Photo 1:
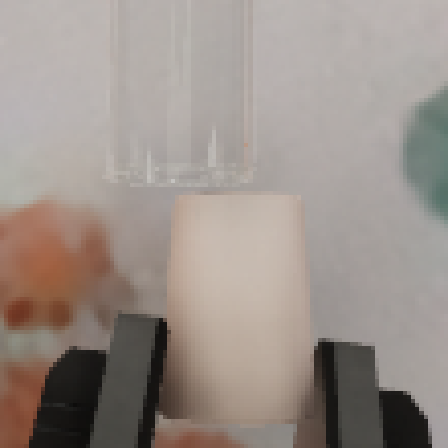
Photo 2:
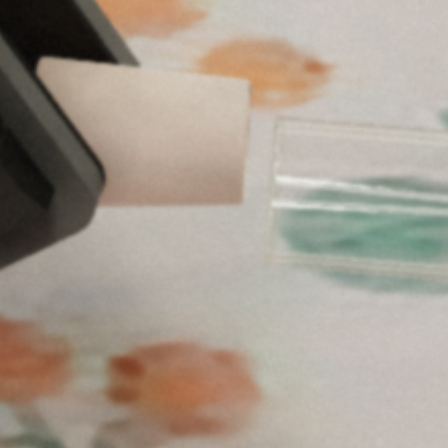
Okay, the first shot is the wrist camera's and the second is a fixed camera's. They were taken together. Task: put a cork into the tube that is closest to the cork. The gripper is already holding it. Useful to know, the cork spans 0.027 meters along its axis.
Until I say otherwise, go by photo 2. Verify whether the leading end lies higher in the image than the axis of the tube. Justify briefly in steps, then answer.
Leading end at [248, 142], tube at [269, 190]
Gap along the axis ≈ 3.3 mm
Pushed straight in, it lands at [274, 144]
Its miss has a component of 46.3 px toward the top of the picture
Scale that way ≈ 7.8 px/mm
Offset = 46.3 / 7.8 = 5.9 mm
So: yes

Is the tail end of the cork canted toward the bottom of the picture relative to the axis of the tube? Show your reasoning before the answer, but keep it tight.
Leading end at [248, 142]
20 mm back along its center line: [90, 134]
If it were straight, that would be at [90, 130]
The difference has a component of 4.9 px toward the bottom of the picture
At about 7.86 px/mm, that's 4.9 / 7.86 = 0.6 mm
Its tail end leans asin(0.6 / 20) = 2° that way, so its leading end points toward the top of the picture
So: yes

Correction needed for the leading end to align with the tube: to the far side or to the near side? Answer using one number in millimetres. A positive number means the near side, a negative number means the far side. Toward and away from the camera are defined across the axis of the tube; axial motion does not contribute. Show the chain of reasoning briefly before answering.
Photo 2: leading end at [248, 142], tube at [269, 190]
Photo 1: leading end at [238, 196], tube at [179, 179]
Let g be the gap along the axis, d the offset away from photo 2's camera, and s the offset downward in photo 2
s ≈ -5.9 mm
In photo 2 it looks 3.2 mm out along the axis: 1.0 g + 0.01 d = 3.2
In photo 1 it looks 7.3 mm across the axis (right is positive): -0.85 d + 0.52 s = 7.3
Solving: g = 3.3 mm, d = -12.2 mm
So: -12.2

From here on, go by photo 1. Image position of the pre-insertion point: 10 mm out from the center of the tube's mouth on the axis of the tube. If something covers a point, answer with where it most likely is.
[179, 255]

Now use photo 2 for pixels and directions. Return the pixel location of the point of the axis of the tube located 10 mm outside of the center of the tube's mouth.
[192, 184]

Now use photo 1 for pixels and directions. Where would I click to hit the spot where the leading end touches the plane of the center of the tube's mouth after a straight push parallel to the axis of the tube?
[239, 169]

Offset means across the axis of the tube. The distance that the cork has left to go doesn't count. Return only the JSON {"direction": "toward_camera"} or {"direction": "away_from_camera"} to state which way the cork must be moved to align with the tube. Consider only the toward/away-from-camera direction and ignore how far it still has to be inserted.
{"direction": "away_from_camera"}

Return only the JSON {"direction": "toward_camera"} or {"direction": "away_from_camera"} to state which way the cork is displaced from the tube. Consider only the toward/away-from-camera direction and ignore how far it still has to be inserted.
{"direction": "toward_camera"}
